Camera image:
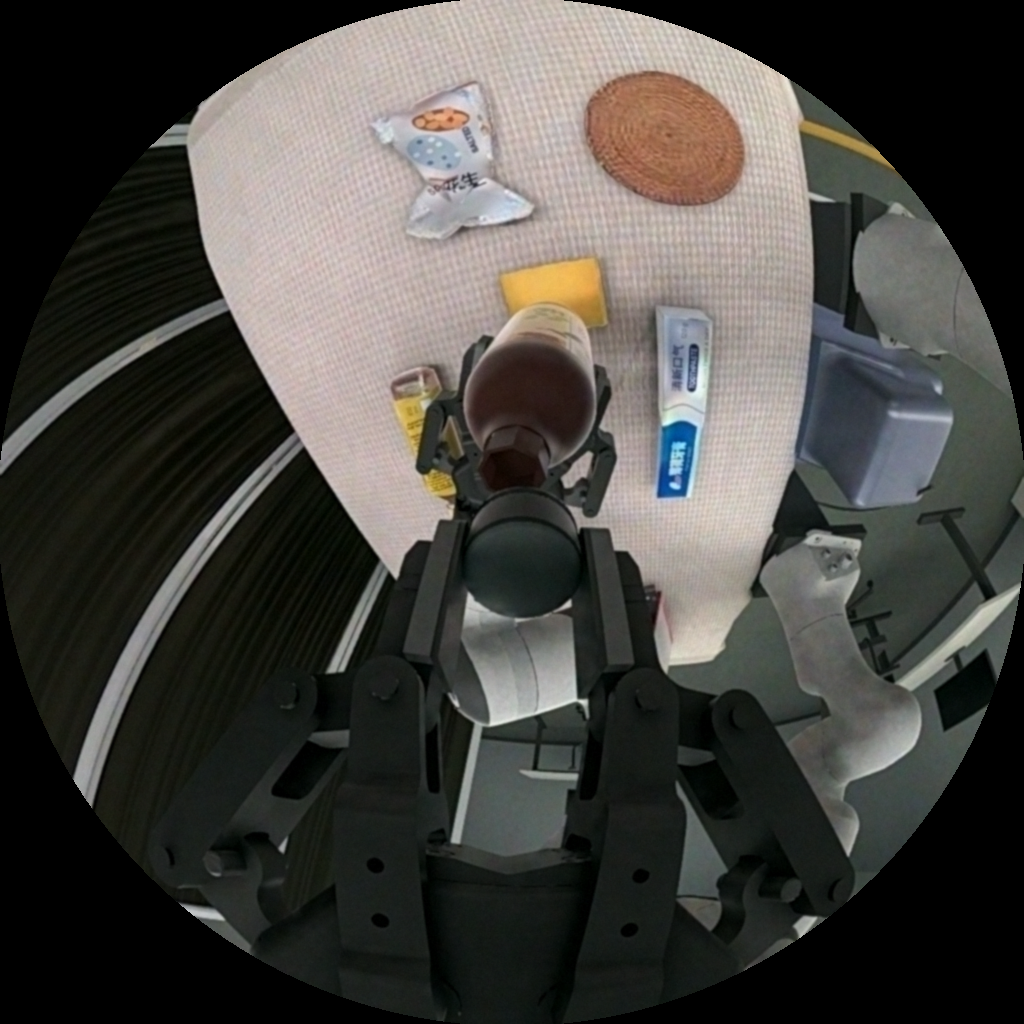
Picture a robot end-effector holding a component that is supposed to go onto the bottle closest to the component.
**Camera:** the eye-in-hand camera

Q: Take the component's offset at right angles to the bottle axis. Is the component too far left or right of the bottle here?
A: right
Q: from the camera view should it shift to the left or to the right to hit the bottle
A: to the left
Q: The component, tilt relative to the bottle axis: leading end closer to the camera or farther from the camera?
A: Farther
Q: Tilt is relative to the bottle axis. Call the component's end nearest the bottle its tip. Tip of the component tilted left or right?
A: Left
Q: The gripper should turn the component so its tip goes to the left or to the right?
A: So the tip goes to the right.
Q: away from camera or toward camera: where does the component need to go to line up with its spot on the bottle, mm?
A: away from camera, 3 mm
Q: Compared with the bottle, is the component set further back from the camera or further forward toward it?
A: Further forward
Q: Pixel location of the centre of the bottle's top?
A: (511, 473)
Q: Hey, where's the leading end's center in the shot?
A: (523, 537)
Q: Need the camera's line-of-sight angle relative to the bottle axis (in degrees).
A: 38 degrees
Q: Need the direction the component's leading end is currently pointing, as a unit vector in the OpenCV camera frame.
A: [0.05, -0.43, 0.90]
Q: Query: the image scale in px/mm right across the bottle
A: 3.0
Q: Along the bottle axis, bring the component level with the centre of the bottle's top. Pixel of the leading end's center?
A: (533, 472)
